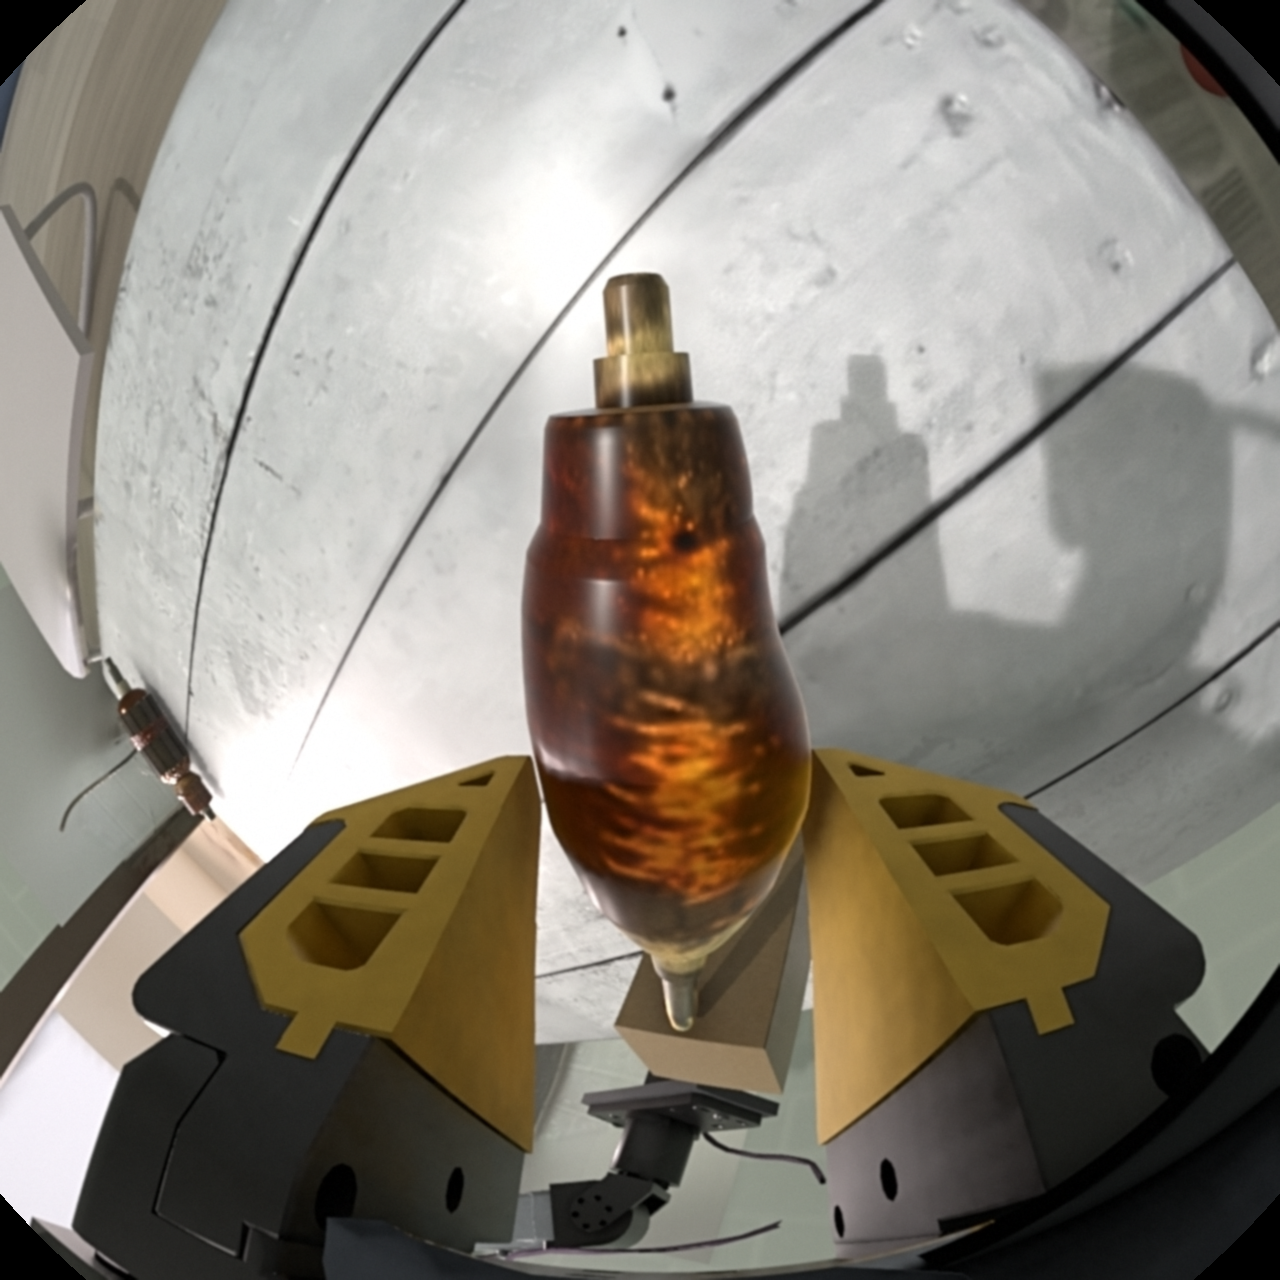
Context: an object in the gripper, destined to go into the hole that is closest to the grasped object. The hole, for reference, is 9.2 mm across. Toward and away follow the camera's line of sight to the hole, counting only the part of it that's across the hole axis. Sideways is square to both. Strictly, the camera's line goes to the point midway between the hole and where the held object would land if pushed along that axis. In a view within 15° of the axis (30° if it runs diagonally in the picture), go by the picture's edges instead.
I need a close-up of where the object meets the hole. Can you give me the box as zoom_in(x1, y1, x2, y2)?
zoom_in(620, 960, 760, 1100)
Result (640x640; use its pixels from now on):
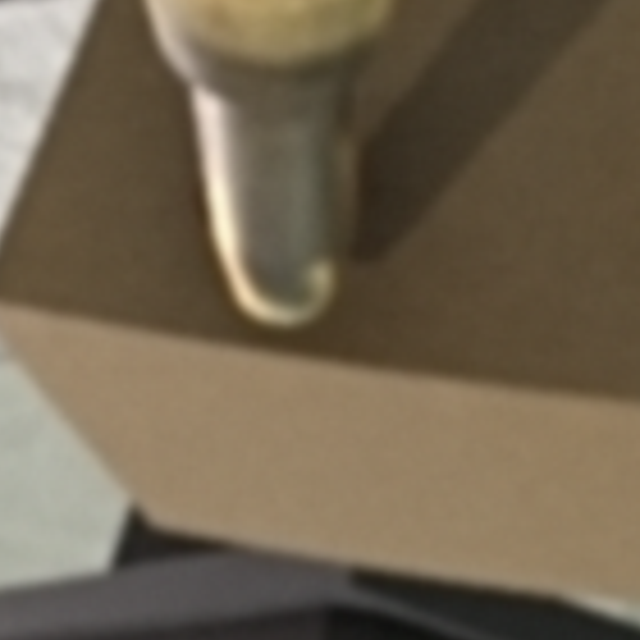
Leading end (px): [288, 285]
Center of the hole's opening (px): [277, 188]
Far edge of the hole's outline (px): [244, 132]
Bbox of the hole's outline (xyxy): [199, 121, 356, 256]
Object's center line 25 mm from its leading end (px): [270, 61]
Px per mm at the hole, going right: 17.6
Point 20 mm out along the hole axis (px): [182, 19]
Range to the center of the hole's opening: 16.1 cm
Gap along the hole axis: 1.3 mm
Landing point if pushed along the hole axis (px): [294, 294]
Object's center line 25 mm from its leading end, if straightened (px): [162, 75]
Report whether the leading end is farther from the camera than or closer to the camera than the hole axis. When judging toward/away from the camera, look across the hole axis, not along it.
Closer
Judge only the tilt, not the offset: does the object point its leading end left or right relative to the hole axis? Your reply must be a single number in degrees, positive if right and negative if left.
-11
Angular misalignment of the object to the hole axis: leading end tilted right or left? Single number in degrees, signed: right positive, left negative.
-11
